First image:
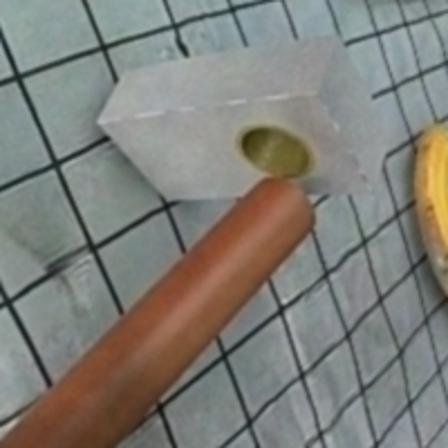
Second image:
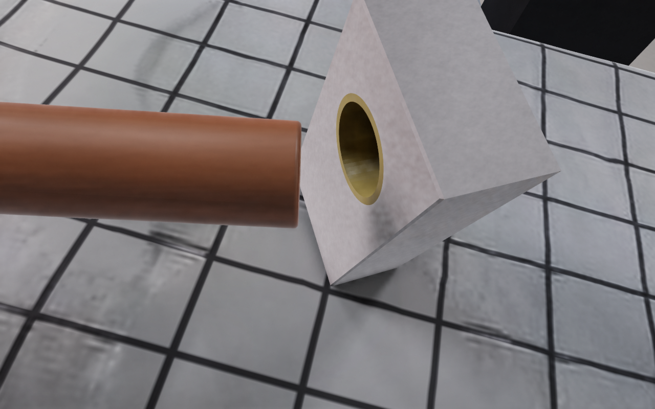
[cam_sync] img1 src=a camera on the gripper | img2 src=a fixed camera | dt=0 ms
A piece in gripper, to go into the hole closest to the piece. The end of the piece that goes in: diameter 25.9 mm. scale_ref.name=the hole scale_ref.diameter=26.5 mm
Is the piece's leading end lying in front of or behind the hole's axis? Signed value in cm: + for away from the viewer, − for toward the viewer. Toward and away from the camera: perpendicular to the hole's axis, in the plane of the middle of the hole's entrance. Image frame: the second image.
-1.0

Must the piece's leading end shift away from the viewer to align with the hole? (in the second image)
Yes

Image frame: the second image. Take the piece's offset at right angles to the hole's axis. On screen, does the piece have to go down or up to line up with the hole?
Up

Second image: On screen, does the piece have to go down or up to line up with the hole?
Up

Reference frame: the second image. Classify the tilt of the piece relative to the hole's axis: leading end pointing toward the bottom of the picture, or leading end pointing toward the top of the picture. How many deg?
Down, 14°

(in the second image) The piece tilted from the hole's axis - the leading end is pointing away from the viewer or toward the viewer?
Toward

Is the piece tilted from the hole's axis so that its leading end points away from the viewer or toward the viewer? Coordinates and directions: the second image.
Toward
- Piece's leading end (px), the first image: [286, 205]
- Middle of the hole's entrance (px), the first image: [274, 152]
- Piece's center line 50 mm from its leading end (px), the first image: [205, 290]
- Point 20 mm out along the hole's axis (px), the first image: [259, 194]
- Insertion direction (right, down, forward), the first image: [0.37, -0.89, 0.27]
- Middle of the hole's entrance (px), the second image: [357, 150]
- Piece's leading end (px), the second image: [300, 175]
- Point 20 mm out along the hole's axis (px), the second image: [288, 163]
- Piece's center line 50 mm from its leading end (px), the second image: [88, 163]
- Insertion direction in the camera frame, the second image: [0.93, -0.21, 0.30]
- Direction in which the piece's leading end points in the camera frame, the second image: [1.00, 0.05, 0.06]
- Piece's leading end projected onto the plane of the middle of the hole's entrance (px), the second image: [374, 160]
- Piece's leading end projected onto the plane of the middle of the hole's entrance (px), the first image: [301, 163]

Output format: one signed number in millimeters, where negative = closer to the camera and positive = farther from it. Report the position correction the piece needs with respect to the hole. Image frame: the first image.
-1

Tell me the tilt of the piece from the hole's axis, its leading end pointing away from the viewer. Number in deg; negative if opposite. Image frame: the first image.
10

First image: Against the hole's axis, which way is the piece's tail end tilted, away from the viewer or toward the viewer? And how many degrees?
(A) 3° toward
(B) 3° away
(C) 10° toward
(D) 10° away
C

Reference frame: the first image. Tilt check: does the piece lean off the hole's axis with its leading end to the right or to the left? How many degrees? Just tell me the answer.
Right, 18°

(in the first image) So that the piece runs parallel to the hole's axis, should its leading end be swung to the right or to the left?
Left
